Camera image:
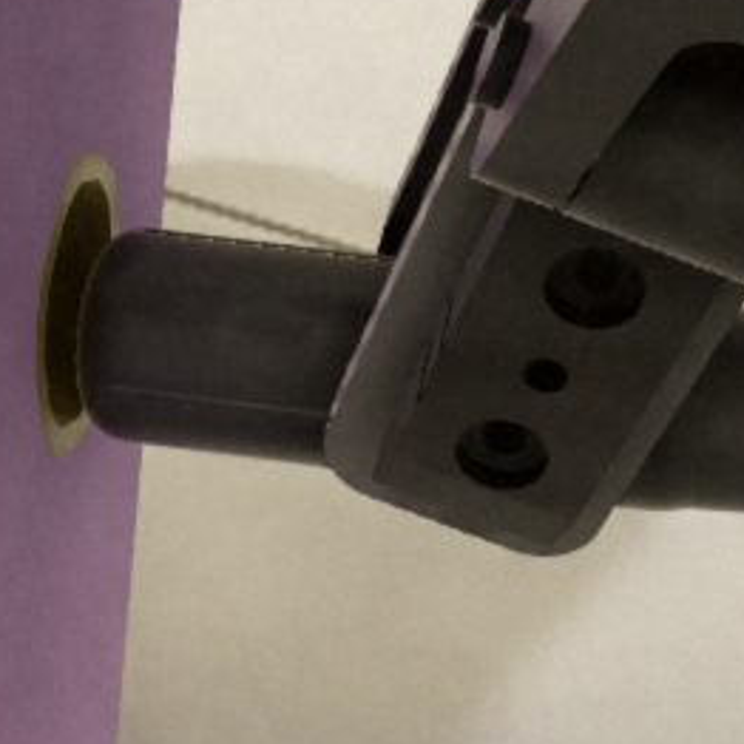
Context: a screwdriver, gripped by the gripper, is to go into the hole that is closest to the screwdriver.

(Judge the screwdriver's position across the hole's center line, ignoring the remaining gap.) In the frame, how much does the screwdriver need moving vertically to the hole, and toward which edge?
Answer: 2.0 mm, toward the top edge
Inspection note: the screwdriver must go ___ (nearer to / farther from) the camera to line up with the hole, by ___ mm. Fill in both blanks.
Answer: Nearer to, 2.6 mm
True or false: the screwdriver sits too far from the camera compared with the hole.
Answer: True
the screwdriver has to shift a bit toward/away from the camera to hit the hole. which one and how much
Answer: toward, 2.6 mm
